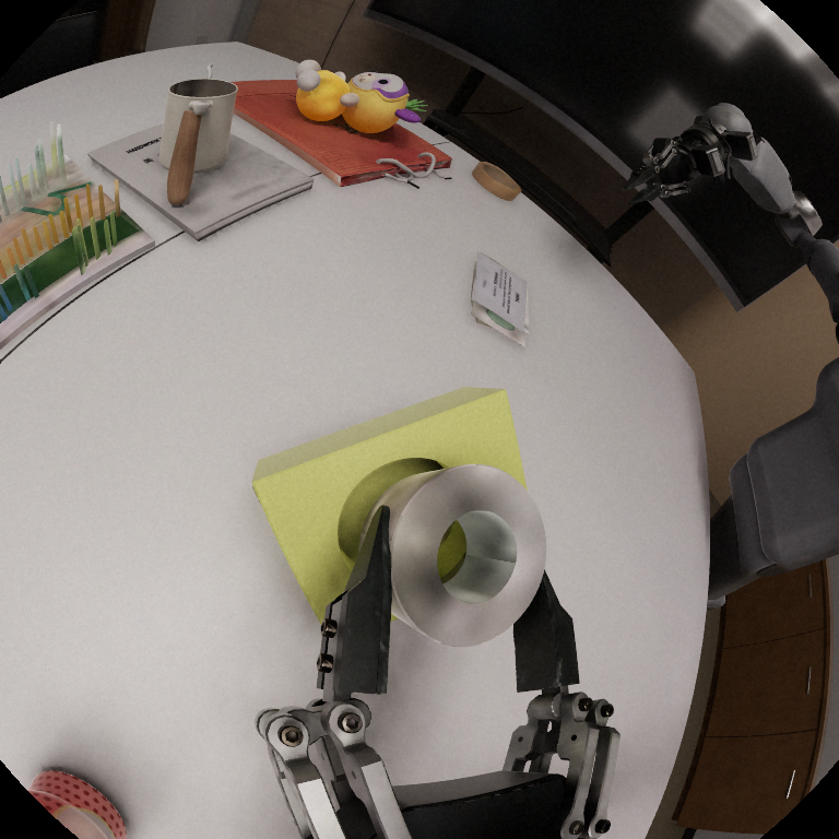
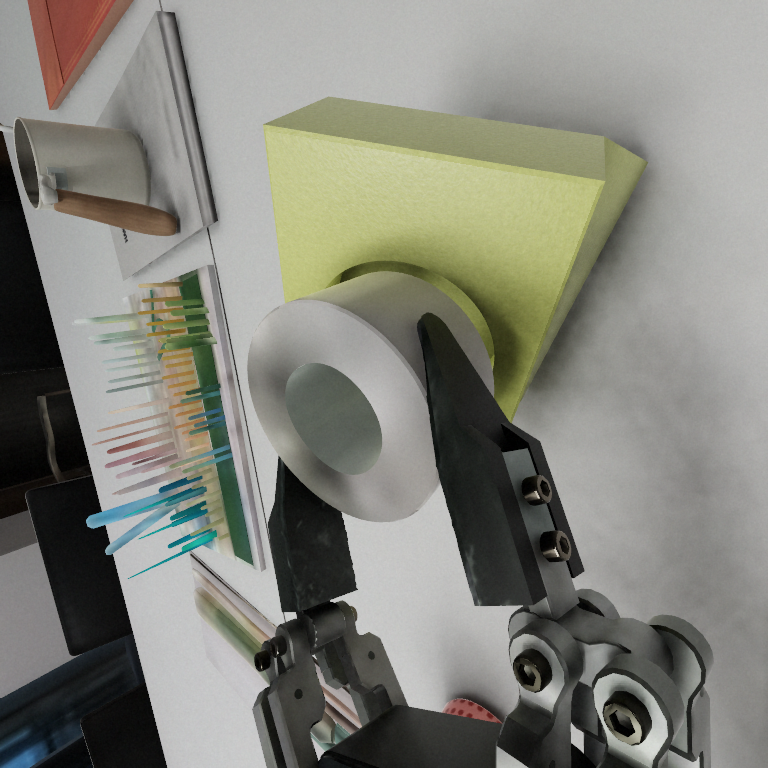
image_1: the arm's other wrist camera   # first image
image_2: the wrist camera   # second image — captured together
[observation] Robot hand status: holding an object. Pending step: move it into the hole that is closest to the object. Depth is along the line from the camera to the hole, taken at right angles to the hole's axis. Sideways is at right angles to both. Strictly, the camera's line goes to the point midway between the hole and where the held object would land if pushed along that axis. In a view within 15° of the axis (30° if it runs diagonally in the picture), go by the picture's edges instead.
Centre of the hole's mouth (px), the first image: (410, 529)
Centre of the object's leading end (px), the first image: (433, 548)
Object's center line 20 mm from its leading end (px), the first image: (459, 553)
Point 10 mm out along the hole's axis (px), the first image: (419, 537)
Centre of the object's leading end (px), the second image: (397, 372)
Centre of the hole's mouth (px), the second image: (399, 348)
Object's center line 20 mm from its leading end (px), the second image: (359, 400)
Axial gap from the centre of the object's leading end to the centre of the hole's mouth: 15.4 mm
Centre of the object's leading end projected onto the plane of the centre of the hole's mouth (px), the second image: (412, 344)
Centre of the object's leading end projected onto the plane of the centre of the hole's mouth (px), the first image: (419, 534)

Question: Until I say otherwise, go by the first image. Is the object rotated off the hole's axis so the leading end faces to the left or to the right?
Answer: Left

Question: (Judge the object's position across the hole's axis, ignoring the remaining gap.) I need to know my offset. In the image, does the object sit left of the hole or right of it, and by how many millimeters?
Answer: Right of it, 1.2 mm

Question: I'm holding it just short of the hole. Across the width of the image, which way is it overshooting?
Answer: To the right.

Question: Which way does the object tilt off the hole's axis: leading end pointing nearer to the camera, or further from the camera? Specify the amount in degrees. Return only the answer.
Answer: 10° further

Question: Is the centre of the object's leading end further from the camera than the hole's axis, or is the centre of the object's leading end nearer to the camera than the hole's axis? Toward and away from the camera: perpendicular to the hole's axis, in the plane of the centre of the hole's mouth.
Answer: Further

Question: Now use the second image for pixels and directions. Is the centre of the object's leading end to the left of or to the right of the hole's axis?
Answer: Right

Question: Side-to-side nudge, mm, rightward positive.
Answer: -3.3 mm
